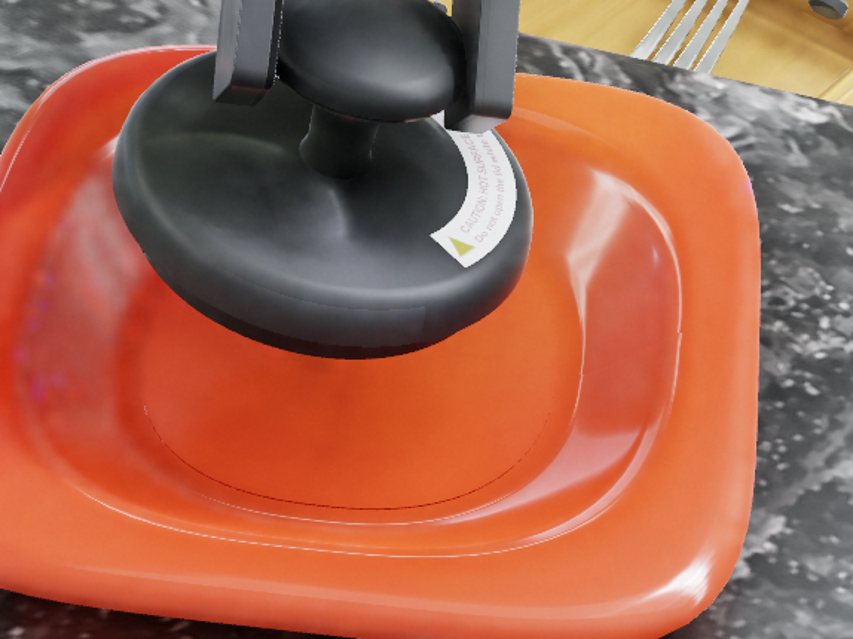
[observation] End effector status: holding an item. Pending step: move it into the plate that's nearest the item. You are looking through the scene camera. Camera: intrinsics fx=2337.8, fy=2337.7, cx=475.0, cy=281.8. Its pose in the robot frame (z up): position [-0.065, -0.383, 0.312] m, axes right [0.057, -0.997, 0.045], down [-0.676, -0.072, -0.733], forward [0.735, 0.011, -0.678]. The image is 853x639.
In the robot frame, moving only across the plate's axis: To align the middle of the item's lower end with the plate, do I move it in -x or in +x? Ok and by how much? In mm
1.9 mm +x

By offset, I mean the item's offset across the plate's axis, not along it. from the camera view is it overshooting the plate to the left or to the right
to the left

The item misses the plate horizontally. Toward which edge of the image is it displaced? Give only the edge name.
left

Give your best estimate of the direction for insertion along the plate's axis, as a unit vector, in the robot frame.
[0.00, 0.00, -1.00]

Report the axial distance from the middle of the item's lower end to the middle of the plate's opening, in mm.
17.6

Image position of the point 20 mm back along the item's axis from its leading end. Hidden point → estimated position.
[339, 143]

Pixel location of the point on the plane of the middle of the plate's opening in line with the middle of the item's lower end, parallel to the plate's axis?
[316, 300]

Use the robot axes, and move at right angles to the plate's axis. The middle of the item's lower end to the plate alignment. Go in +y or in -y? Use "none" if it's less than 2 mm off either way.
-y

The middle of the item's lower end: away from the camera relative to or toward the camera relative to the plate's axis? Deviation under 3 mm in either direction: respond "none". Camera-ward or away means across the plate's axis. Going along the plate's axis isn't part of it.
none

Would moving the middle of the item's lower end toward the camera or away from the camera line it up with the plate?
away

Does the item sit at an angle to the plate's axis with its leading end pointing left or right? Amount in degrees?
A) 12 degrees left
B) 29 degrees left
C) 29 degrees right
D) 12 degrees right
A

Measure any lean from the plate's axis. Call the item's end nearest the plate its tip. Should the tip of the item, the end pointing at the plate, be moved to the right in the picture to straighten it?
Yes

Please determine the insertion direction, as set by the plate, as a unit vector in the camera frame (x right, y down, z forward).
[-0.05, 0.73, 0.68]

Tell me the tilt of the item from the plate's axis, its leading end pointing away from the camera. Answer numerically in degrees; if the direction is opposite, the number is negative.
-1

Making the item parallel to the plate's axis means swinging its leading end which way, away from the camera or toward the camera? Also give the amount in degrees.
1 degree away

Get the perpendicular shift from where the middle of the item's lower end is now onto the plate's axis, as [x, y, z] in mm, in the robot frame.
[1.9, -6.6, 0.0]

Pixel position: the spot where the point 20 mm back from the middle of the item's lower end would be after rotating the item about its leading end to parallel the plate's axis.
[315, 142]

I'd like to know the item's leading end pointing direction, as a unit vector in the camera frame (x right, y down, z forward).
[-0.24, 0.73, 0.64]

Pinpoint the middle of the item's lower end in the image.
[315, 228]
